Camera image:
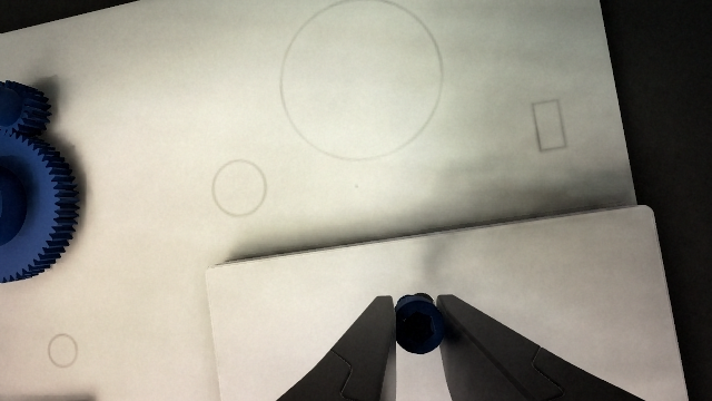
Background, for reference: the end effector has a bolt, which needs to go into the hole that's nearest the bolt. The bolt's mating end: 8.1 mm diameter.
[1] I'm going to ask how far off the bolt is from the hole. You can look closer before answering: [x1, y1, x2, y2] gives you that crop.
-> [350, 240, 470, 360]
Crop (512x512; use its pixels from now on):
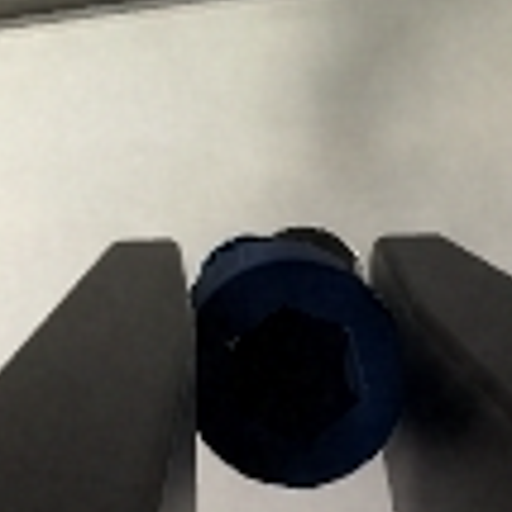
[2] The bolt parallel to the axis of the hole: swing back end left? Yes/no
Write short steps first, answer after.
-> Leading end at (252, 290)
20 mm back along its center line: (279, 344)
If it were straight, that would be at (246, 365)
The difference has a component of 33.0 px right
At about 16.85 px/mm, that's 33.0 / 16.85 = 2.0 mm
Its back end leans asin(2.0 / 20) = 6° that way, so its leading end points left
So: Yes
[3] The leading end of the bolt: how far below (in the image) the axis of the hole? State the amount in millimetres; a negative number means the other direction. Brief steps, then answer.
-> Leading end at (252, 290), hole at (305, 285)
Gap along the axis ≈ 11.3 mm
Pushed straight in, it lands at (254, 258)
Its miss has a component of 25.1 px up in the image
Scale that way ≈ 12.93 px/mm
Offset = 25.1 / 12.93 = 1.9 mm
So: -1.9
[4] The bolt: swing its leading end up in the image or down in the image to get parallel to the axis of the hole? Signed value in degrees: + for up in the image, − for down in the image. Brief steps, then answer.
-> Leading end at (252, 290)
20 mm back along its center line: (279, 344)
If it were straight, that would be at (246, 365)
The difference has a component of 21.3 px up in the image
At about 16.69 px/mm, that's 21.3 / 16.69 = 1.3 mm
Its back end leans asin(1.3 / 20) = 4° that way, so its leading end points down in the image
So: 4
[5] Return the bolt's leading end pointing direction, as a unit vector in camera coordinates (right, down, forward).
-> [0.05, 0.10, 0.99]
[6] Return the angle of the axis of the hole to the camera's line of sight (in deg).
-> 12
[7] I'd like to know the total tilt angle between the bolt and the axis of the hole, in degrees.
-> 7
